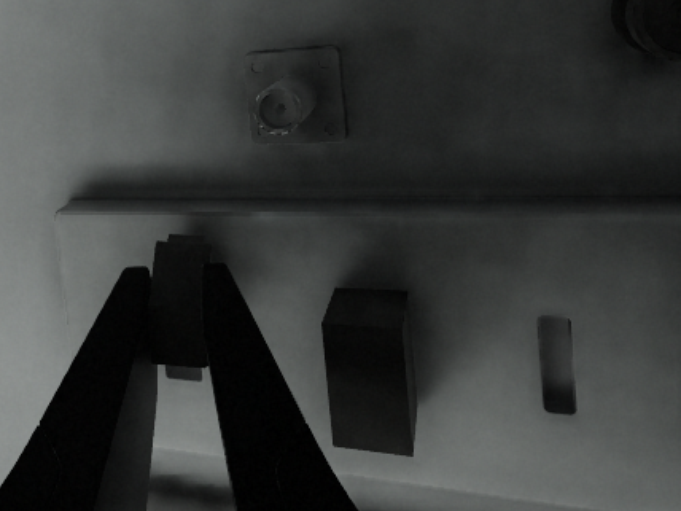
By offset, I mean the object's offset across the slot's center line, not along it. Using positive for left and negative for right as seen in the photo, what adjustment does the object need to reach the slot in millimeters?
+2 mm

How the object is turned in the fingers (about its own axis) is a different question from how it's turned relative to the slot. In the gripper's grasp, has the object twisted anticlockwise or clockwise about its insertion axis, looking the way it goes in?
Clockwise

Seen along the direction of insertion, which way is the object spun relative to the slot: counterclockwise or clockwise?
It's spun clockwise.

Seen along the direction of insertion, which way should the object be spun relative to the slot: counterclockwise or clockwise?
It should be spun counterclockwise.

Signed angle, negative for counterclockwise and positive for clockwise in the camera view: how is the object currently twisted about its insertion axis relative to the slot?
6°

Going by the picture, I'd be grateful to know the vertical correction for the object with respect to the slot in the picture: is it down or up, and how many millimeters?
Down, 12 mm

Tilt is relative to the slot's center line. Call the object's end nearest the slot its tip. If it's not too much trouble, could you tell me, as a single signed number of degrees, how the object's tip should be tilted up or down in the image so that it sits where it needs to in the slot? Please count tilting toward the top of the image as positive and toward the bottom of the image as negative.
+3°

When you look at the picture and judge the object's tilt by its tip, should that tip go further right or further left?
The tip should go further right.

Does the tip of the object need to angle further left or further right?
Further right
